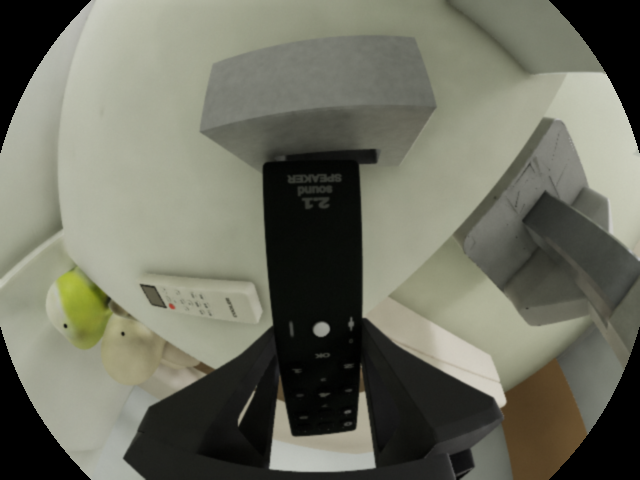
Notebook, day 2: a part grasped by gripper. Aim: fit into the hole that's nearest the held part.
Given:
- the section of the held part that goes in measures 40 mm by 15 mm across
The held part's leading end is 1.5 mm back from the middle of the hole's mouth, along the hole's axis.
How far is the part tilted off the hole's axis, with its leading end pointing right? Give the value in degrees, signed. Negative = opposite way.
0
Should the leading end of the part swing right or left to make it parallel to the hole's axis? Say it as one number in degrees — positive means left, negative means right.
0
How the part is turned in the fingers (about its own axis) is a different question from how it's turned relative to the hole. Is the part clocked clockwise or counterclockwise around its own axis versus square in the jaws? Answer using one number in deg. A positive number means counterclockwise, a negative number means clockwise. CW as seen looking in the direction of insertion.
-6
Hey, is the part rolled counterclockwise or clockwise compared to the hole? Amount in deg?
Clockwise, 14°
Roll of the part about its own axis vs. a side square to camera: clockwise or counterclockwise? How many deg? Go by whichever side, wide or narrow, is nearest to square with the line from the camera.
Clockwise, 4°
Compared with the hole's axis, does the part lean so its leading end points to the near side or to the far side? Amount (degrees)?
Near side, 5°
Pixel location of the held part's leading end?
[310, 163]
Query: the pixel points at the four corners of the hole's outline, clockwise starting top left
[273, 156], [381, 148], [376, 163], [285, 169]
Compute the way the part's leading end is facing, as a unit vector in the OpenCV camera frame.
[-0.04, -0.99, -0.10]
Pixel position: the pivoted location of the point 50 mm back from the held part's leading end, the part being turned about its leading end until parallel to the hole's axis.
[314, 279]
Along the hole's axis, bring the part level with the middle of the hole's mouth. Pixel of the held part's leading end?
[310, 159]
